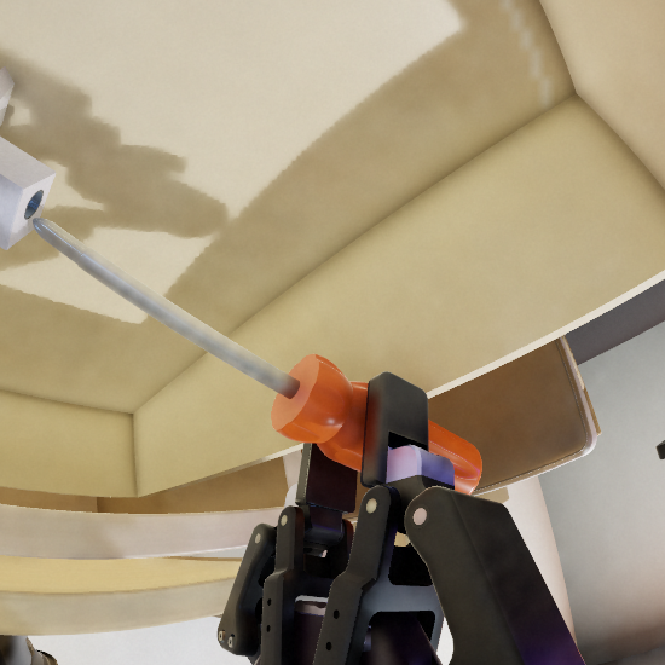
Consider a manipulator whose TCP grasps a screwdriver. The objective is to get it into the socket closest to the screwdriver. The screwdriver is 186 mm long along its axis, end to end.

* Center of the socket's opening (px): (33, 204)
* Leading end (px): (33, 219)
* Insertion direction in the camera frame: [-0.75, -0.46, -0.47]
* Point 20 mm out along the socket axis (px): (83, 235)
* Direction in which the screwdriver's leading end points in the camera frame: [-0.76, -0.52, -0.39]
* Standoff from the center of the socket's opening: 1.9 mm
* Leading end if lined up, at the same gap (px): (38, 207)
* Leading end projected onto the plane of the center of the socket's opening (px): (29, 216)
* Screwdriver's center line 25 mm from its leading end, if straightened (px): (96, 258)
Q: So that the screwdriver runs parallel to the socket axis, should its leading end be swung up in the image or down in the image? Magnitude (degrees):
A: 4° down
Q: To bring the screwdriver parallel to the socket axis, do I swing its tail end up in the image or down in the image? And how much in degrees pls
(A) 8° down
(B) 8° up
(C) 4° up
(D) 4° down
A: C
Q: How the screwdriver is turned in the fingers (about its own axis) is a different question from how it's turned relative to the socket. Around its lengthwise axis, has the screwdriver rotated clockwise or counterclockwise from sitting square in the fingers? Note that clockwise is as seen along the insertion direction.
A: Clockwise
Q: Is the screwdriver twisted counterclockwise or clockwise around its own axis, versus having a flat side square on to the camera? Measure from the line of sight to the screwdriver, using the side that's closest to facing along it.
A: Counterclockwise
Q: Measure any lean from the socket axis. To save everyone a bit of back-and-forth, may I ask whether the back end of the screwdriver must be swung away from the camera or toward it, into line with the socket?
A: Away
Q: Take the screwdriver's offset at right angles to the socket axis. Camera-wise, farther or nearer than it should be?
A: Farther
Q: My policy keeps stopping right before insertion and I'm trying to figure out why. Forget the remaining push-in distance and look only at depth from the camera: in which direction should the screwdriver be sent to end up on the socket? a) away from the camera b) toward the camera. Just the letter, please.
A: b
